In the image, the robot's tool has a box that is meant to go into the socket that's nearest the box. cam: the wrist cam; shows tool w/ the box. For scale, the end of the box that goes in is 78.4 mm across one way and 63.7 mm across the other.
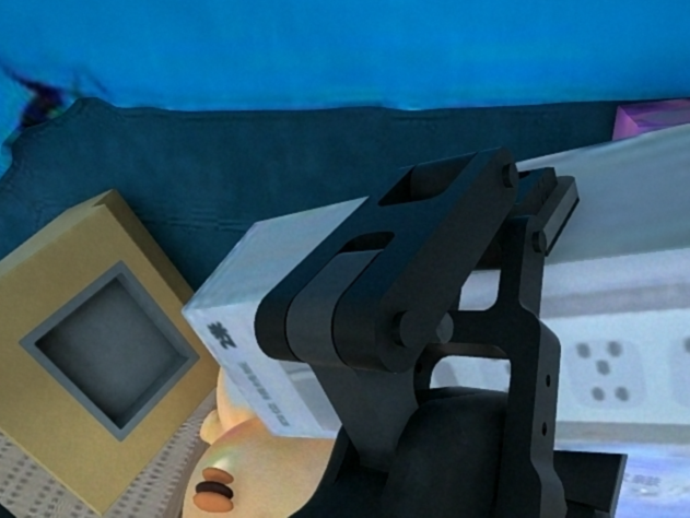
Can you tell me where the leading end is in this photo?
(262, 327)

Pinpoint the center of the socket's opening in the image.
(120, 350)

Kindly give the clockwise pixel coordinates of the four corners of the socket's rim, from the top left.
(33, 343), (121, 271), (191, 356), (120, 430)

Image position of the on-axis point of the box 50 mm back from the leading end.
(354, 319)

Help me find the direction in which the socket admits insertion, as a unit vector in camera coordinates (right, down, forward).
[-0.72, 0.02, 0.69]

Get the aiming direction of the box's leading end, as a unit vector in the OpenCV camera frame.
[-0.85, 0.14, 0.51]

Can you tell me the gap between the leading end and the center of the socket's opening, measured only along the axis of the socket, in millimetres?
139 mm

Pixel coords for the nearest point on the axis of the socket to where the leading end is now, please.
(248, 383)

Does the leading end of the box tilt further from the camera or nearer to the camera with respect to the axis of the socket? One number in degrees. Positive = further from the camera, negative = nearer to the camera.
-11

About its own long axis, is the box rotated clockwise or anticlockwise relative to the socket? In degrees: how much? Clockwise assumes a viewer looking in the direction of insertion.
0°

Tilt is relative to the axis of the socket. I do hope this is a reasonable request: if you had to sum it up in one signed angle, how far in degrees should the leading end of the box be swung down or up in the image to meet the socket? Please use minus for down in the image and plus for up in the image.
+10°
